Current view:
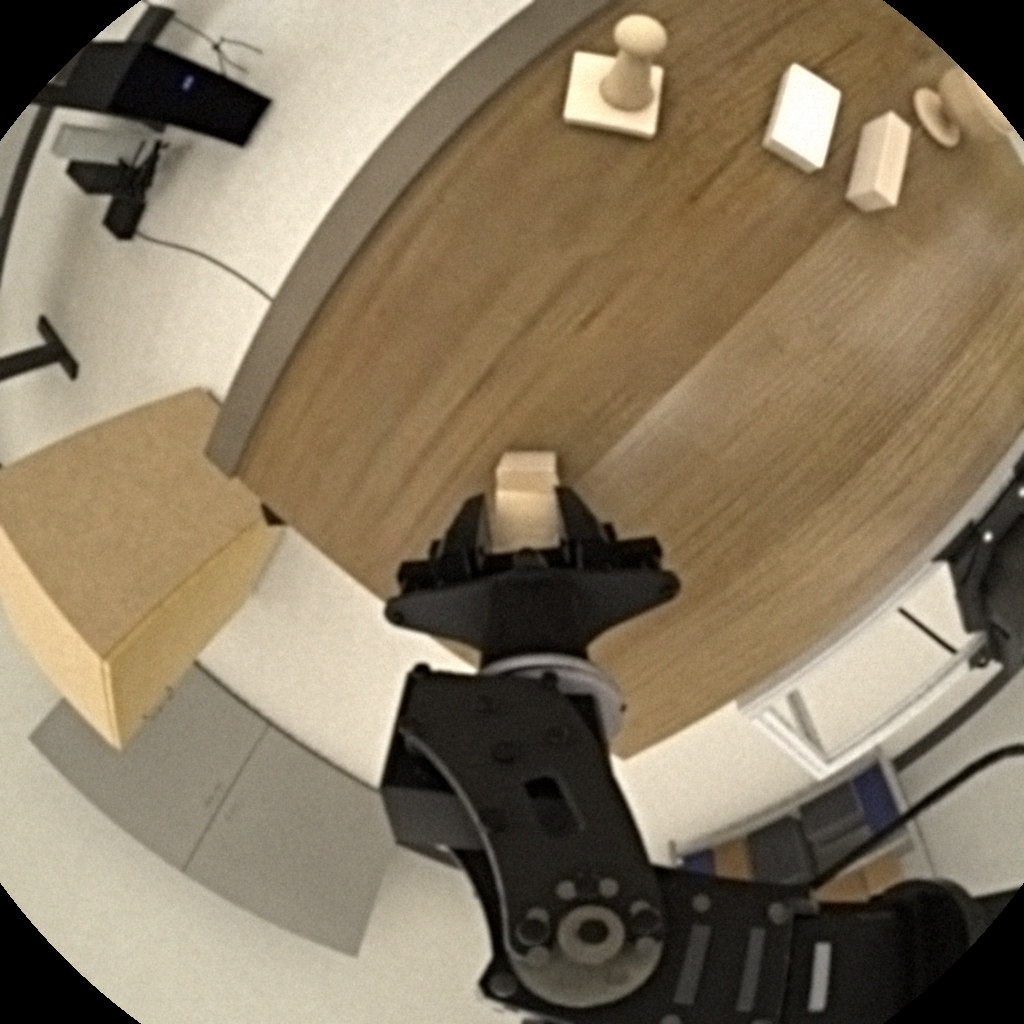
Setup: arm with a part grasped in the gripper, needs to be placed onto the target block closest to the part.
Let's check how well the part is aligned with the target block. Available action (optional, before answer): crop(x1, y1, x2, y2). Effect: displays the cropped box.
crop(470, 440, 590, 560)
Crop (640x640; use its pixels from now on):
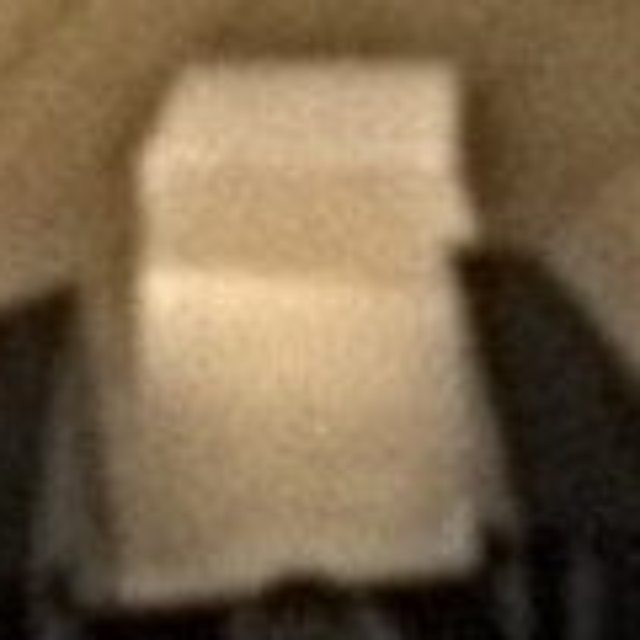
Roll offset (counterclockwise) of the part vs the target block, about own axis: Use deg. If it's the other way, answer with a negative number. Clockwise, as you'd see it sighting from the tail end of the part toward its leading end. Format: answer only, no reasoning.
-8
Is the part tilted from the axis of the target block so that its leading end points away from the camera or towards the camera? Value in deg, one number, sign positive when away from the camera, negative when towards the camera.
3
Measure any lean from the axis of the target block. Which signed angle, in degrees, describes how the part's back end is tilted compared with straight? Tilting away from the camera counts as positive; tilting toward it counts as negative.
-3°
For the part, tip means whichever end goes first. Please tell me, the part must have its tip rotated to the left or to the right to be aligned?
To the right.
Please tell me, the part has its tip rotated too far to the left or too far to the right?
Too far to the left.
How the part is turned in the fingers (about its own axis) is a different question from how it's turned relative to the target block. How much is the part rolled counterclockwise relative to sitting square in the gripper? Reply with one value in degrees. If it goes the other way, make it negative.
-12
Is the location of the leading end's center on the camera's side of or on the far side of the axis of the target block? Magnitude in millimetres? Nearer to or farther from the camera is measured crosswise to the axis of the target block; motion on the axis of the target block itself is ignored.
0 mm
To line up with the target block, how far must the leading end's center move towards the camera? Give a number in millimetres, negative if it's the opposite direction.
0
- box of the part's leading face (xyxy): [127, 153, 461, 458]
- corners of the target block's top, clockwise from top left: (141, 155), (446, 156), (448, 432), (159, 428)
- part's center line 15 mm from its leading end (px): (296, 377)
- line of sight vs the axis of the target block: 24°
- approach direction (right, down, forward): [0.13, -0.43, 0.89]
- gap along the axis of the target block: 4 mm
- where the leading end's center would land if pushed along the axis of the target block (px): (295, 293)
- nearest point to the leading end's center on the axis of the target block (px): (293, 313)
